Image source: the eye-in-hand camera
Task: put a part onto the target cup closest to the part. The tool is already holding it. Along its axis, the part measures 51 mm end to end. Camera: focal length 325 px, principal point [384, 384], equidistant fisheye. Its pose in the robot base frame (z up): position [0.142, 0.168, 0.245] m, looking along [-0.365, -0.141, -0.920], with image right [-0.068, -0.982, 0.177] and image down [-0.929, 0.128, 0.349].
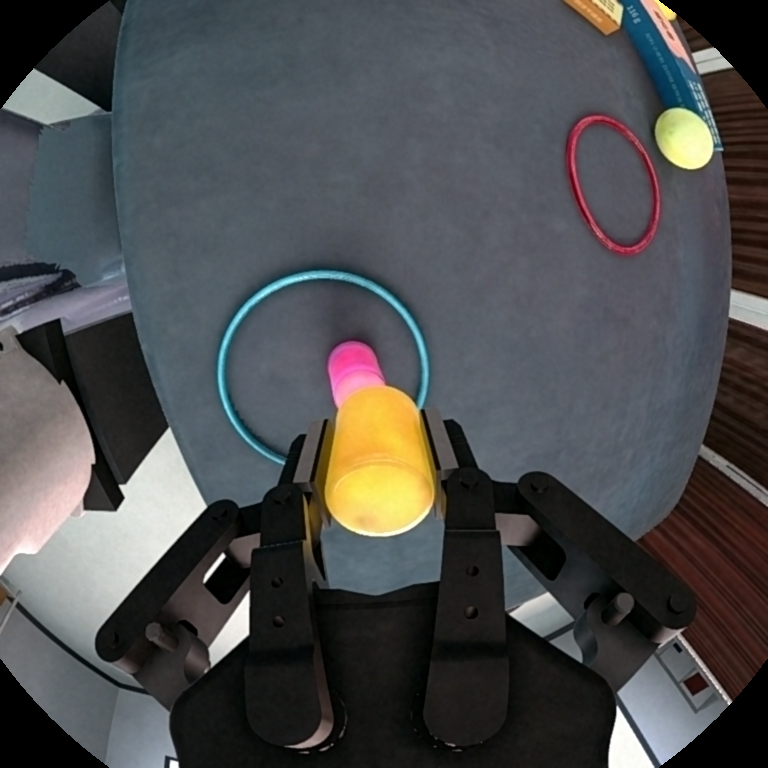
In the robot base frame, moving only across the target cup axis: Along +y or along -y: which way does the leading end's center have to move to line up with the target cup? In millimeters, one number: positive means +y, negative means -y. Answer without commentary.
4

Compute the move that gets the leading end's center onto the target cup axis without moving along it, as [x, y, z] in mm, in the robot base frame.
[2.3, 3.9, 0.0]

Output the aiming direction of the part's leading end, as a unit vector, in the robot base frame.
[-0.01, -0.15, -0.99]

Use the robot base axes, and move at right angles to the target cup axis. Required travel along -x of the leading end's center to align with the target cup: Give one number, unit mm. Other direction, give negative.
-2

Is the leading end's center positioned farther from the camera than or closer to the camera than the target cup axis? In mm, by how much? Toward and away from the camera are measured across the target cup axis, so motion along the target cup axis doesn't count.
3 mm farther

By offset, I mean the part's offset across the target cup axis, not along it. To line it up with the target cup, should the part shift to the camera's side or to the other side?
the camera's side

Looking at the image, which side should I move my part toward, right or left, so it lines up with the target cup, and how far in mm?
Left, 3 mm

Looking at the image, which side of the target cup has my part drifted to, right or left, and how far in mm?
Right, 3 mm

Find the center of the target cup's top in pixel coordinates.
[361, 396]

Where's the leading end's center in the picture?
[378, 424]

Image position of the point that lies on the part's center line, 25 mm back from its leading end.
[378, 455]

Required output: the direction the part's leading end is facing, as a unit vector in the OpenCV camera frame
[-0.02, -0.36, 0.93]

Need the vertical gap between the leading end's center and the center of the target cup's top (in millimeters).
28

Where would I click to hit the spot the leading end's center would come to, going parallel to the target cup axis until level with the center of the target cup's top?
[369, 399]
